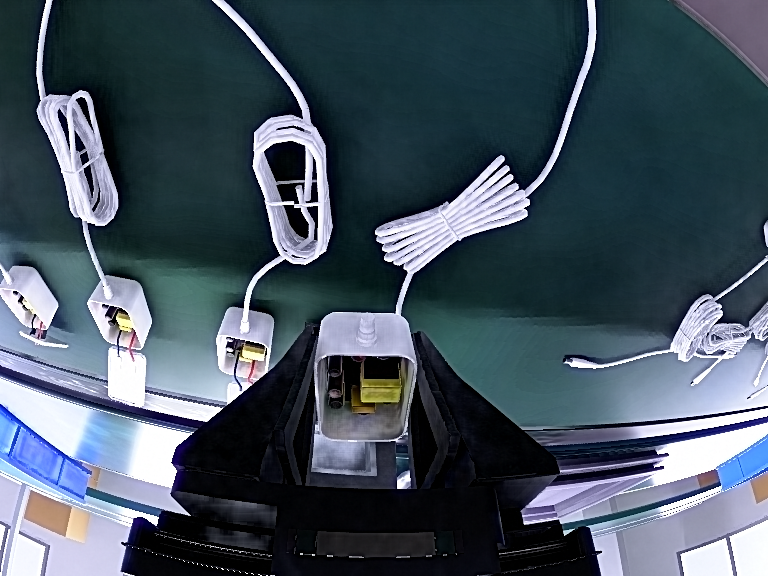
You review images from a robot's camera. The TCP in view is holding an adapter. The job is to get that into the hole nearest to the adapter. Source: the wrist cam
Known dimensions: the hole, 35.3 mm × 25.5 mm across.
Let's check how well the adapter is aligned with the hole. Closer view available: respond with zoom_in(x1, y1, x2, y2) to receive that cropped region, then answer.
zoom_in(150, 240, 450, 540)
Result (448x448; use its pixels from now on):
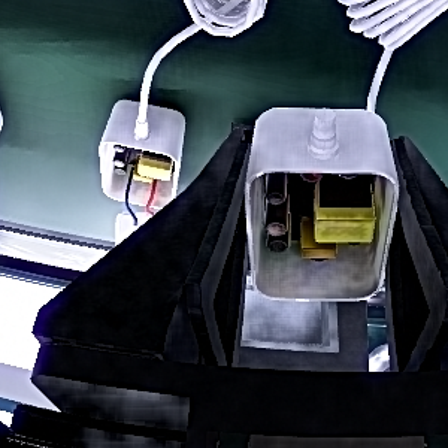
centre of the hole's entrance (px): [282, 310]
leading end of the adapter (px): [315, 267]
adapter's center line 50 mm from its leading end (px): [323, 129]
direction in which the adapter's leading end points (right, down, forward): [-0.07, 0.84, 0.53]
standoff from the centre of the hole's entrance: 53 mm
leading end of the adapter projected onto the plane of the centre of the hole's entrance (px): [290, 324]

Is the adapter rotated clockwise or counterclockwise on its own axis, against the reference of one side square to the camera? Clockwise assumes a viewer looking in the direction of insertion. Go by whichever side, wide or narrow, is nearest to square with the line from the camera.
counterclockwise

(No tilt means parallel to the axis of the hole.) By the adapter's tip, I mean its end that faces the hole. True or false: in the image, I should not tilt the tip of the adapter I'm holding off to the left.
False

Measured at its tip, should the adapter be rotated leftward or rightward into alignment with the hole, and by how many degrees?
Leftward, 12.4°

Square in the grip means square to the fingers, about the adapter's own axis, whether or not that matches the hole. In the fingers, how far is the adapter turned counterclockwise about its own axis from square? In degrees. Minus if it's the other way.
1.5

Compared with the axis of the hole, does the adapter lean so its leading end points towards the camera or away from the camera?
towards

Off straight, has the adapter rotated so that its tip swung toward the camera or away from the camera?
Toward the camera

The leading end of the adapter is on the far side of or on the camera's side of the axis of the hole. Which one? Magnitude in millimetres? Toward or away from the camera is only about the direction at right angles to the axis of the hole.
camera's side, 4 mm

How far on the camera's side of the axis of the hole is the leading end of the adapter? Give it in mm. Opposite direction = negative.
4
